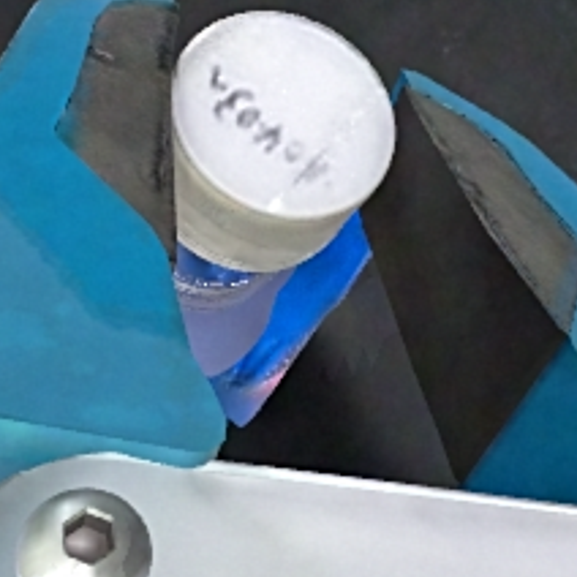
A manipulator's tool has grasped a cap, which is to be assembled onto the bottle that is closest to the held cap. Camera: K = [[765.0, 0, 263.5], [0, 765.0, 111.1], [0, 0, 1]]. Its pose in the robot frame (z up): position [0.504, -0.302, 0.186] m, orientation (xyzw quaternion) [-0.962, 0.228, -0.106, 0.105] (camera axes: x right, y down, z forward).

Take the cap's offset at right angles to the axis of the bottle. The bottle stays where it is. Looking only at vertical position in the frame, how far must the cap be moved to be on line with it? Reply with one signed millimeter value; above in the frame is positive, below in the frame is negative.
-5.8 mm
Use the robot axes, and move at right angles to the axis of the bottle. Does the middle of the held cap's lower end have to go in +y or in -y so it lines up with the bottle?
-y
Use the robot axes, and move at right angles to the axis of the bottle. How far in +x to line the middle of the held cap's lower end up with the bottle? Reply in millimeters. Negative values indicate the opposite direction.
-6.6
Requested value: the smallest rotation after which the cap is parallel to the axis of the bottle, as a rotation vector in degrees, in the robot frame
[9, -13, 0]
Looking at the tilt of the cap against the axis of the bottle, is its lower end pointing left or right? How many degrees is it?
Left, 7.4°
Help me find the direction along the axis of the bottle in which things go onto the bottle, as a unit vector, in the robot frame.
[0.00, 0.00, -1.00]
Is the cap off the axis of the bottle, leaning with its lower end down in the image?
Yes
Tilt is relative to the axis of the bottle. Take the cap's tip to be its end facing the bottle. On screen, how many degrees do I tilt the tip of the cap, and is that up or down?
14.2°, up
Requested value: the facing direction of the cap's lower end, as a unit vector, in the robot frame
[-0.23, -0.16, -0.96]
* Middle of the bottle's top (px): (217, 207)
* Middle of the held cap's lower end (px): (249, 166)
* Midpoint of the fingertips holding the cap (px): (271, 82)
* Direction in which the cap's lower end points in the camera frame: [-0.28, 0.47, 0.84]
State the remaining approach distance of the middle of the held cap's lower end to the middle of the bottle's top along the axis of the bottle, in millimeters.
Can't tell exactly when looking along the axis: probably 10 to 27 mm. A look from the side would settle it.
